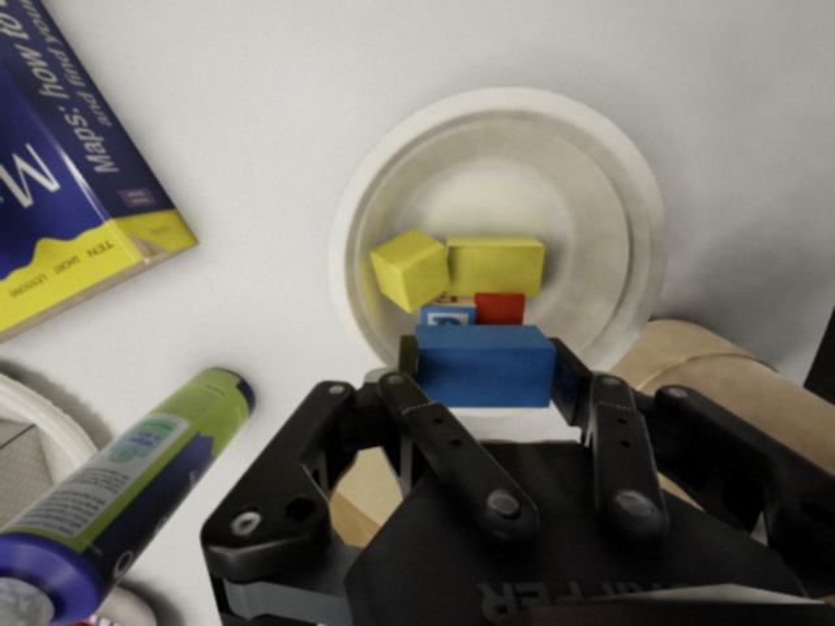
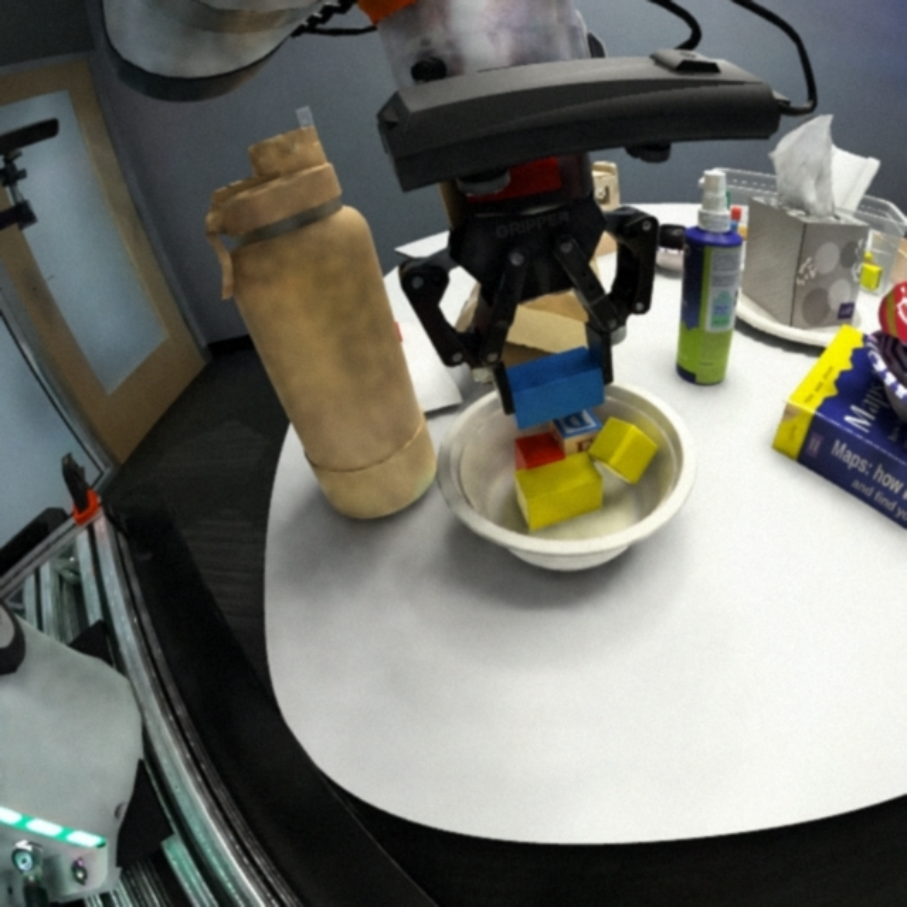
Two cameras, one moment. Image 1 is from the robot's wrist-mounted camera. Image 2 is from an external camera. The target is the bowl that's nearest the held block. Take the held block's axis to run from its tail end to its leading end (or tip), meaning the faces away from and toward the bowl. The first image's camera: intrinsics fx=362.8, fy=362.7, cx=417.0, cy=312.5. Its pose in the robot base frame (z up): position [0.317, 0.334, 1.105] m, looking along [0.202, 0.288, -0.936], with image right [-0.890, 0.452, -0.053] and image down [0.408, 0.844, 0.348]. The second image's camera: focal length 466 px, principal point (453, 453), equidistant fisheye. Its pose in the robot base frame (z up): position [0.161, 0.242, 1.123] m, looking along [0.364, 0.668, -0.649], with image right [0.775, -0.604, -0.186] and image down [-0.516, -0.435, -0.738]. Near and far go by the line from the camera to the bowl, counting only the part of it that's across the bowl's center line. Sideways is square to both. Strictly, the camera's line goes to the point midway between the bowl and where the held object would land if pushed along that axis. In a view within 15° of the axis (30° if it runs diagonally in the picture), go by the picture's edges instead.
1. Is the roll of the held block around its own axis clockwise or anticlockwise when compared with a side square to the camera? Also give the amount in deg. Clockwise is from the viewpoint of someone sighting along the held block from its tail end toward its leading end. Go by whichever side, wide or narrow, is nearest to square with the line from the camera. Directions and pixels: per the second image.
Anticlockwise, 17°

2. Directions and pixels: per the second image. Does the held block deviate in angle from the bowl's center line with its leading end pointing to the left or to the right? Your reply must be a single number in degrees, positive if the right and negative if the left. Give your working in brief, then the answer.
Leading end at (555, 404)
20 mm back along its center line: (552, 379)
If it were straight, that would be at (553, 378)
The difference has a component of 1.2 px to the left
At about 1.6 px/mm, that's 1.2 / 1.6 = 0.7 mm
Its tail end leans asin(0.7 / 20) = 2° that way, so its leading end points to the right
Answer: +2

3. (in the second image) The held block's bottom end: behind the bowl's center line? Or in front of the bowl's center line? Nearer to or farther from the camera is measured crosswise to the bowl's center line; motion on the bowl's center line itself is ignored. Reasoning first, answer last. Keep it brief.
The second image: leading end at (555, 404), bowl at (566, 445)
The first image: leading end at (474, 351), bowl at (492, 278)
Let g be the gap along the axis, d the offset away from the second image's camera, and s the offset to the right in the second image
s ≈ -5.6 mm
In the second image it looks 26.5 mm out along the axis: 0.75 g + 0.66 d + 0.01 s = 26.5
In the first image it looks -24.5 mm across the axis (right is positive): -0.77 d - 0.64 s = -24.5
Solving: g = 3.3 mm, d = 36.5 mm
Answer: Behind

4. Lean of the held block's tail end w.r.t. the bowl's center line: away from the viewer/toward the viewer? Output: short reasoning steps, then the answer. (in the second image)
If it were straight, the held block would be seen about 54° from end-on
It's seen about 51° from end-on
Its tail end leans 54 - 51 = 3° toward the viewer, so its leading end points away from the viewer
Answer: Toward

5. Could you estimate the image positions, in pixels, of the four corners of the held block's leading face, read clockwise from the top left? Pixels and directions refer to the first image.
(414, 324), (536, 324), (530, 376), (414, 376)

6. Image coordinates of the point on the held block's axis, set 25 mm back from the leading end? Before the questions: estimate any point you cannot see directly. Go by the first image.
(482, 375)

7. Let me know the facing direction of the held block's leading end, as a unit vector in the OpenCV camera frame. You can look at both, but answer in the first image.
[0.00, -0.32, 0.95]

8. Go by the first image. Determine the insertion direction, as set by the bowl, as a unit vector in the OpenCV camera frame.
[0.05, -0.35, 0.94]

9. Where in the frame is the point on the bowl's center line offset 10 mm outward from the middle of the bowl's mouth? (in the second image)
(565, 432)

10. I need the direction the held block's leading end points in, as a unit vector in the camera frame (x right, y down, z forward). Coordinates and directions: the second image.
[0.23, 0.70, 0.68]

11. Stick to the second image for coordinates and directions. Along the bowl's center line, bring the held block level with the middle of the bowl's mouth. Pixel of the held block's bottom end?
(555, 408)

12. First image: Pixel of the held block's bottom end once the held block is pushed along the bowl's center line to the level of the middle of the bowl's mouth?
(473, 348)
